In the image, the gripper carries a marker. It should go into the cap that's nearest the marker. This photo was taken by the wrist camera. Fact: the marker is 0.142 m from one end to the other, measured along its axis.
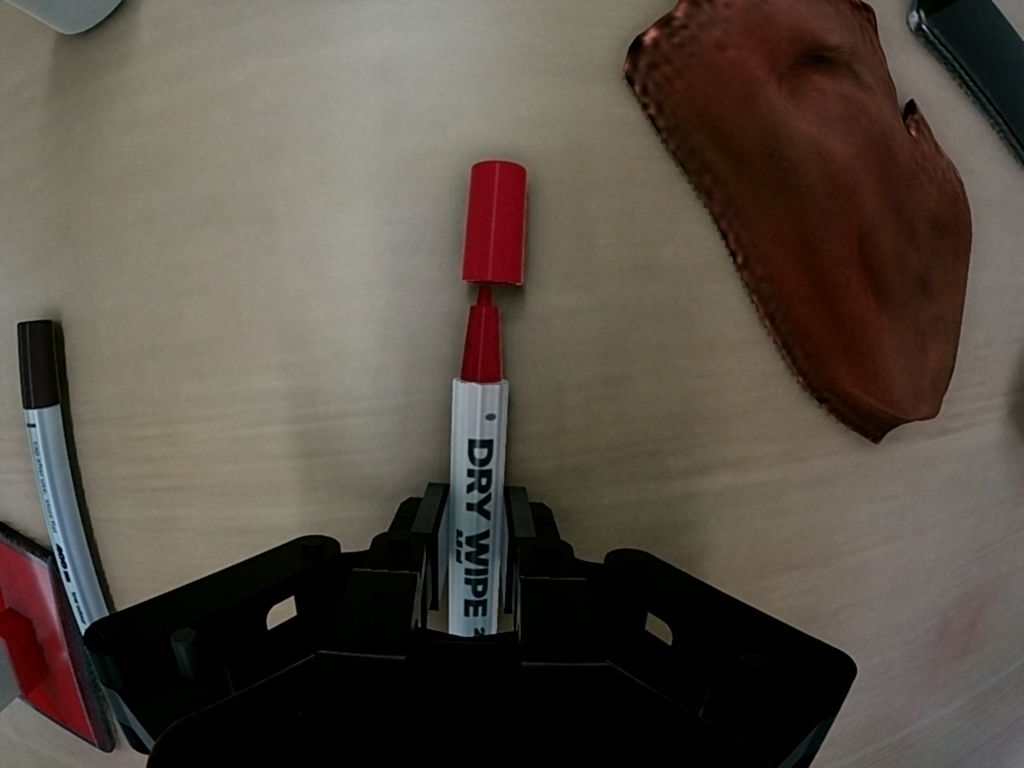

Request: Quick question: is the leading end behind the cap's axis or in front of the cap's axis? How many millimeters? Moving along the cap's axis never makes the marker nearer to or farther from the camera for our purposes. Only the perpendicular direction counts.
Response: Hard to tell from this view: somewhere between 1.0 mm in front and 22.0 mm behind. A closer look or another angle would help.
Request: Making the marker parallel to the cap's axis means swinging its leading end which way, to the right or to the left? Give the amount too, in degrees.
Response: 1° right
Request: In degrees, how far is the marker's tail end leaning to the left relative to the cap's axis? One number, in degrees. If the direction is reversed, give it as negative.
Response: -1
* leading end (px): (485, 287)
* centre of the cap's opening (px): (491, 282)
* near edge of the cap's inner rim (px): (492, 281)
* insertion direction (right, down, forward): [0.06, -0.99, -0.14]
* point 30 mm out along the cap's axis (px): (485, 391)
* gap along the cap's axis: 1.4 mm
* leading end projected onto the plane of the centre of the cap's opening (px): (485, 282)
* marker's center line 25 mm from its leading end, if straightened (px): (480, 377)
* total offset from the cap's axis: 2.5 mm
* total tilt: 1°
